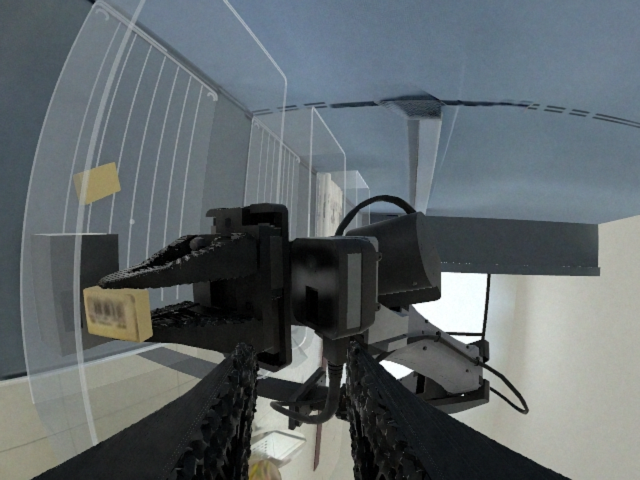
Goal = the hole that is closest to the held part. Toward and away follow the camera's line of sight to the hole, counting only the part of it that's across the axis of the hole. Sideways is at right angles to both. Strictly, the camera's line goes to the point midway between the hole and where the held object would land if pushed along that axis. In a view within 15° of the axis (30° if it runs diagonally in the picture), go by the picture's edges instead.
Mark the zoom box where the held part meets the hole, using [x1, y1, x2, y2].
[10, 240, 160, 390]
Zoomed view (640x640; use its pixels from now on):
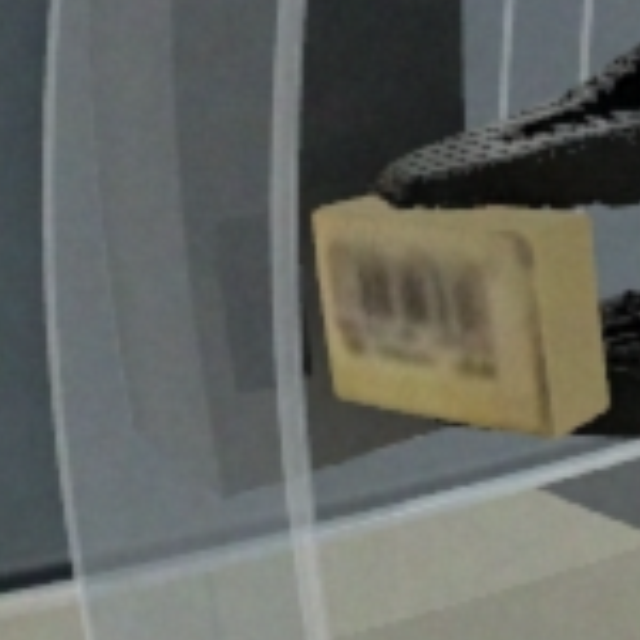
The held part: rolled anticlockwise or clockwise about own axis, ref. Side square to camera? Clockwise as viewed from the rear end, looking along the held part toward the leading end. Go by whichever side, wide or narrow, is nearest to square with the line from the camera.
Anticlockwise
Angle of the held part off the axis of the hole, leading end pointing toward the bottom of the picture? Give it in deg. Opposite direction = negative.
+9
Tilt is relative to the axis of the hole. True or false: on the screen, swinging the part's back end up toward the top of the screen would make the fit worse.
True
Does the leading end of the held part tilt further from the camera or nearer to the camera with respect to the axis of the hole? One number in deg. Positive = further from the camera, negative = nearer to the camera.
-13
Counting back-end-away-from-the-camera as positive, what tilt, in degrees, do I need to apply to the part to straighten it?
-13 degrees
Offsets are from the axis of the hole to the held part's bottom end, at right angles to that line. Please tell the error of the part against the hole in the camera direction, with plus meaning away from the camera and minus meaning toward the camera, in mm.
-8 mm
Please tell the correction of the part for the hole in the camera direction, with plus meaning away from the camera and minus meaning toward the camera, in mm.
+8 mm
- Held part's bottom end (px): [351, 295]
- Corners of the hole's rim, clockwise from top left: [214, 221], [295, 208], [314, 376], [236, 396]
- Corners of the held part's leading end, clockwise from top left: [307, 207], [372, 192], [393, 374], [332, 400]
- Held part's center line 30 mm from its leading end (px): [558, 324]
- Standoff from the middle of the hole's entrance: 34 mm
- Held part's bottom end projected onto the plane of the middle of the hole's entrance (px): [229, 244]
